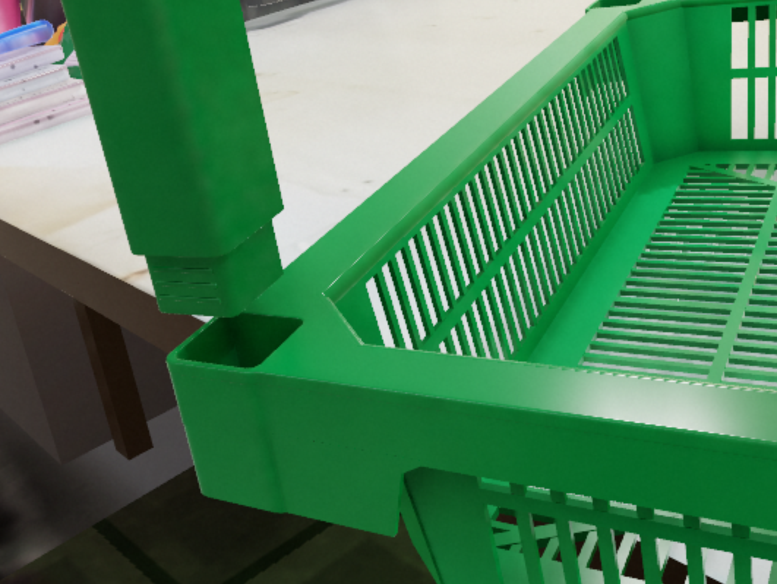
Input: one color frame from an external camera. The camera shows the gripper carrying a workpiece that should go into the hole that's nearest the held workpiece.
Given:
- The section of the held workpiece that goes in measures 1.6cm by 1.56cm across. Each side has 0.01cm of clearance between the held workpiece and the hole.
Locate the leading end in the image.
(220, 293)
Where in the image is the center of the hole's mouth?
(239, 339)
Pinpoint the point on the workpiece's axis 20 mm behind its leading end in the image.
(192, 180)
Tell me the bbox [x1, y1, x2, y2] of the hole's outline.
[171, 312, 307, 369]
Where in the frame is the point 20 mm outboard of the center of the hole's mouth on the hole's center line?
(214, 225)
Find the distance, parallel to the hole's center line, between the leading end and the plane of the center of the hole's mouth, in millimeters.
6.1 mm
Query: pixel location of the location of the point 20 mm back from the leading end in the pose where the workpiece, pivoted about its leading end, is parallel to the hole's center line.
(194, 179)
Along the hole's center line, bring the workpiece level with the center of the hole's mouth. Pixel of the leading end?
(228, 326)
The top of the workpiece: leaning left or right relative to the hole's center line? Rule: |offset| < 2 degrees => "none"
none
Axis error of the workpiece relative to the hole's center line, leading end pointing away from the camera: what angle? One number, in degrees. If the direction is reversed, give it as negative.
0
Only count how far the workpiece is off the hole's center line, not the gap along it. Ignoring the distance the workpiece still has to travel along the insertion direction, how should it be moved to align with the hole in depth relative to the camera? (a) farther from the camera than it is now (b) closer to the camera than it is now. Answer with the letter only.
b
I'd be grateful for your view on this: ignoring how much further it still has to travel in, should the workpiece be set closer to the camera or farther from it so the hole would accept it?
closer
